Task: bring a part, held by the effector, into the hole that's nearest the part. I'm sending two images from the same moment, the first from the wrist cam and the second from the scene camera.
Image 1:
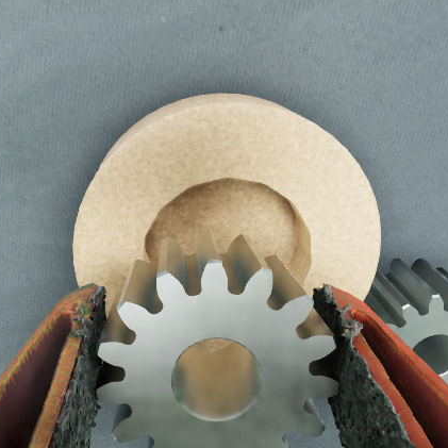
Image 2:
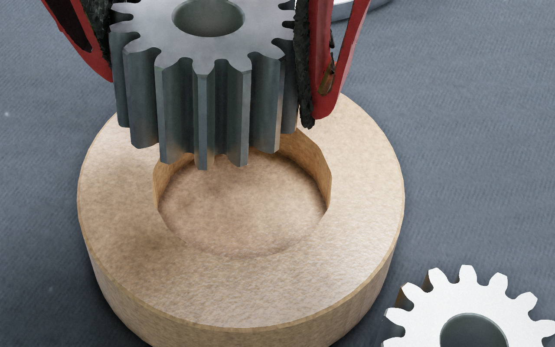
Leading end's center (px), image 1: [207, 320]
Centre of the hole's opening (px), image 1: [226, 259]
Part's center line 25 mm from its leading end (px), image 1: [216, 379]
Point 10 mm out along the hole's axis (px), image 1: [231, 276]
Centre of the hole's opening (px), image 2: [242, 180]
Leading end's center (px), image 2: [208, 109]
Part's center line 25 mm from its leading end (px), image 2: [208, 17]
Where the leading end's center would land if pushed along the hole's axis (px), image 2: [212, 179]
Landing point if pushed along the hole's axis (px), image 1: [199, 265]
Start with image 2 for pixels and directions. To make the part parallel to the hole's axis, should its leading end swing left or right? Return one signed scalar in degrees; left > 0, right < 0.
-2
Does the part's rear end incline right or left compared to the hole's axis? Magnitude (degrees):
Right, 2°
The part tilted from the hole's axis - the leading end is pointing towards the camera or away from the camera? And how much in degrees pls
Towards, 10°
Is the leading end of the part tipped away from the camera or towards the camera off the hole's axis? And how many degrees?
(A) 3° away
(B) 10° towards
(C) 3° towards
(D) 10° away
B
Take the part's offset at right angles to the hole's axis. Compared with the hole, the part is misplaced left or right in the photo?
Left
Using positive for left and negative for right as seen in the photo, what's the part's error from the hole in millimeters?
+8 mm
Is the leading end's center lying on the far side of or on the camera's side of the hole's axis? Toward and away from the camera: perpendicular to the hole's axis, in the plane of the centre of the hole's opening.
Far side
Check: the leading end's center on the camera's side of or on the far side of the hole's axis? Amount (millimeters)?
Far side, 1 mm
